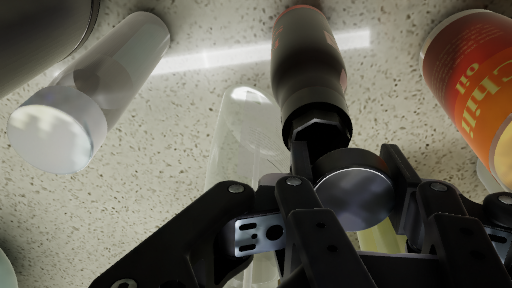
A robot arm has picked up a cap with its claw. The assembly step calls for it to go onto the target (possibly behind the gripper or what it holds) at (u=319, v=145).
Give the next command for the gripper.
Move the cap 8.5 mm left and 5.0 mm closer to the camera. Then push it straight on.
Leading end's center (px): (347, 180)
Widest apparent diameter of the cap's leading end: 83 px
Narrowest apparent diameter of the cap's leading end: 65 px
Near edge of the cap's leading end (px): (341, 147)
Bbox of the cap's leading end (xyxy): [306, 146, 389, 211]
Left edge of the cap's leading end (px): (307, 188)
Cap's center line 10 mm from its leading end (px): (351, 197)
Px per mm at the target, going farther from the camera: 1.9
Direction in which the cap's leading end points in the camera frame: [0.06, -0.53, 0.85]
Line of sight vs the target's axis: 34°
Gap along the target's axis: 21.5 mm
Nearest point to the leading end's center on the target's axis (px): (324, 175)
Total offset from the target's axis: 9.8 mm
